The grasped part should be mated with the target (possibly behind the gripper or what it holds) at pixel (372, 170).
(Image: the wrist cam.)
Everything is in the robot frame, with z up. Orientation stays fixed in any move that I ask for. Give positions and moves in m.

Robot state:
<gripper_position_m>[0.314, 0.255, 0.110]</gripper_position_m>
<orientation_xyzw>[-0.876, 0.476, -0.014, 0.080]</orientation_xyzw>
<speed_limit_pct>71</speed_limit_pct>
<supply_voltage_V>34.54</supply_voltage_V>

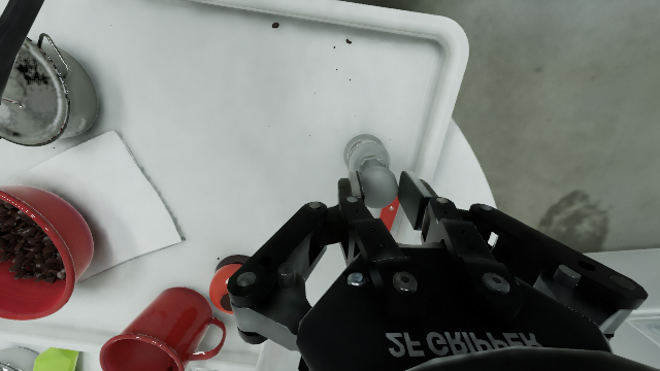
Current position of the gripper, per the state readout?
[0.314, 0.255, 0.110]
